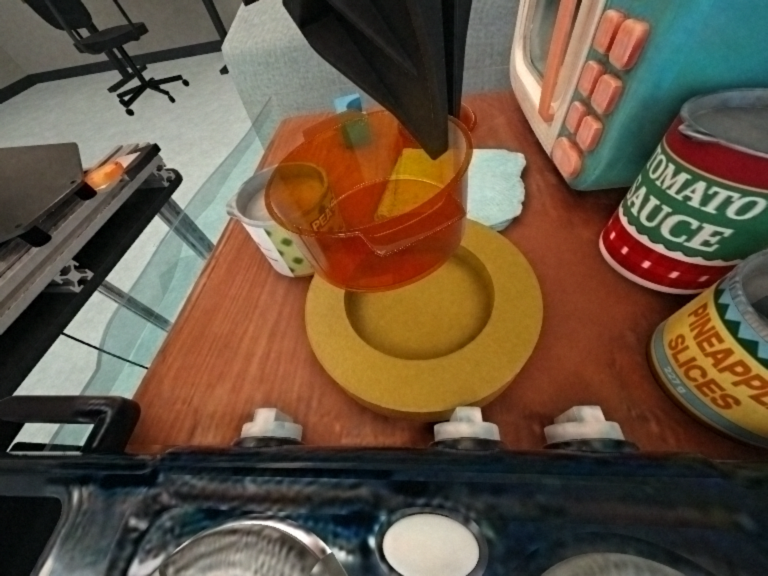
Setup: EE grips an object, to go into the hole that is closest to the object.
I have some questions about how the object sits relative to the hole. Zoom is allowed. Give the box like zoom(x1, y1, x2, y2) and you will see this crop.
zoom(270, 90, 570, 390)
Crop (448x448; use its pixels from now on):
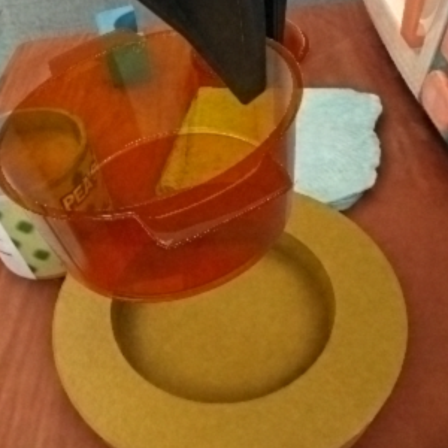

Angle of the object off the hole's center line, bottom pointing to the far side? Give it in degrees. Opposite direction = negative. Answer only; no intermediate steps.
-2

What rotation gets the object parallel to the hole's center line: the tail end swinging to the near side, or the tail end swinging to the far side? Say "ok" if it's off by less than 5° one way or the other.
ok

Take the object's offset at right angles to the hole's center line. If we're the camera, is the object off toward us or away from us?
away from us

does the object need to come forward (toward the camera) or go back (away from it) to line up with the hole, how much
forward, 15 mm

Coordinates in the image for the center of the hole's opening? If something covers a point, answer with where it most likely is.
(218, 297)

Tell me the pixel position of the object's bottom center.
(168, 204)

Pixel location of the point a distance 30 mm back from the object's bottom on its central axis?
(145, 128)

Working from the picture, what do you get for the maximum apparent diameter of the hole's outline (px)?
225 px

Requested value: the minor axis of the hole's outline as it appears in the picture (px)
185 px

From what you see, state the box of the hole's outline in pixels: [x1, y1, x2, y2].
[111, 217, 334, 403]

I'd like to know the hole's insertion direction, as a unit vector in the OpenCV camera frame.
[0.14, 0.57, 0.81]

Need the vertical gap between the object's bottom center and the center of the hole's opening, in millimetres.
39 mm

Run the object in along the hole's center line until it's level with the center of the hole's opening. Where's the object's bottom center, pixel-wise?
(182, 273)

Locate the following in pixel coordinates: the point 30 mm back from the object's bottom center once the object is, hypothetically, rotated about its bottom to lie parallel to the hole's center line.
(153, 128)
